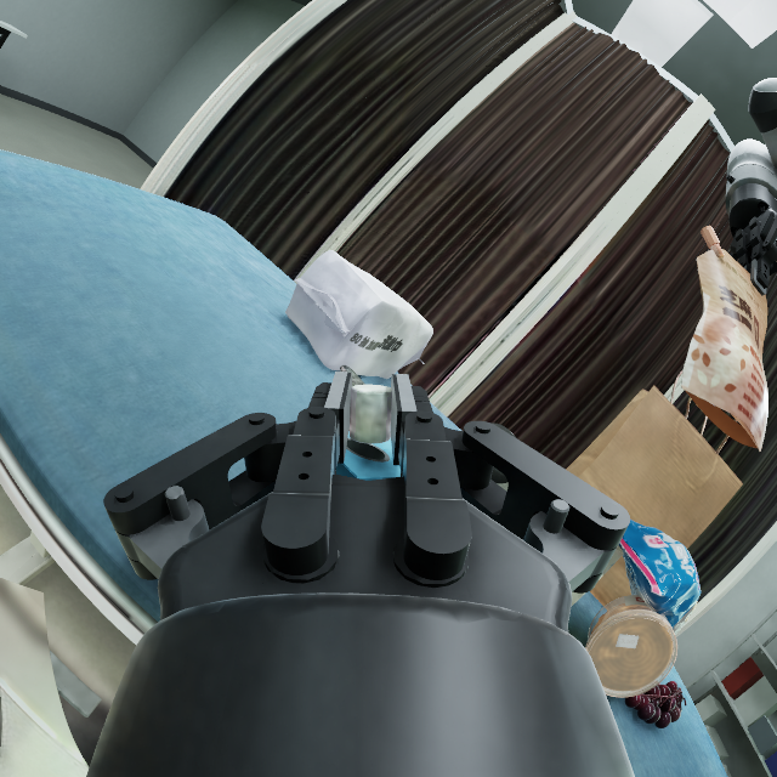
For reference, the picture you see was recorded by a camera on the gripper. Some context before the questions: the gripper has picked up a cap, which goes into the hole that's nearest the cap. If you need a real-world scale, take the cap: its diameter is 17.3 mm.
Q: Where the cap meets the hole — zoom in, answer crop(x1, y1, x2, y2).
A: crop(300, 370, 430, 500)
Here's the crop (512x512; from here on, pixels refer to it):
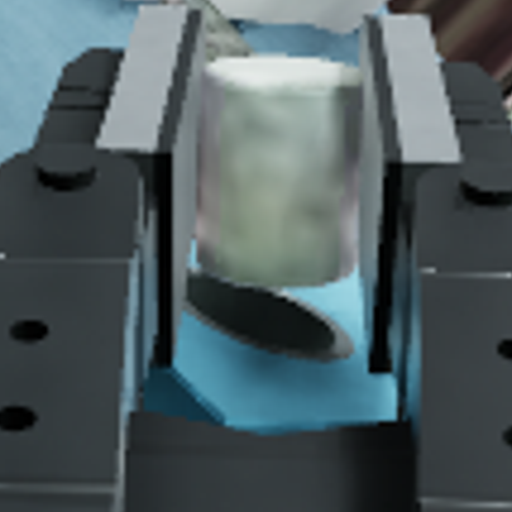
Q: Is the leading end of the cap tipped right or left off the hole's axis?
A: Right
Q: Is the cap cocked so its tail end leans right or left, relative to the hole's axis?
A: Left
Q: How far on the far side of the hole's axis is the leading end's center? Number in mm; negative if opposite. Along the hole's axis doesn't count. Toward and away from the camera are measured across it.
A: -0.5
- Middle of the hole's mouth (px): (257, 311)
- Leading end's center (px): (276, 267)
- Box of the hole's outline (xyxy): [178, 273, 336, 352]
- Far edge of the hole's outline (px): (266, 288)
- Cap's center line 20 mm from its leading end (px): (284, 83)
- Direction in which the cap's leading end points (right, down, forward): [-0.05, 0.99, 0.16]
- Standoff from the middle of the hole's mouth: 5.5 mm
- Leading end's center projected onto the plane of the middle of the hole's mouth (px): (258, 313)
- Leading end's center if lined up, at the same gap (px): (275, 266)
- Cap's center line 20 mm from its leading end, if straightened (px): (343, 95)
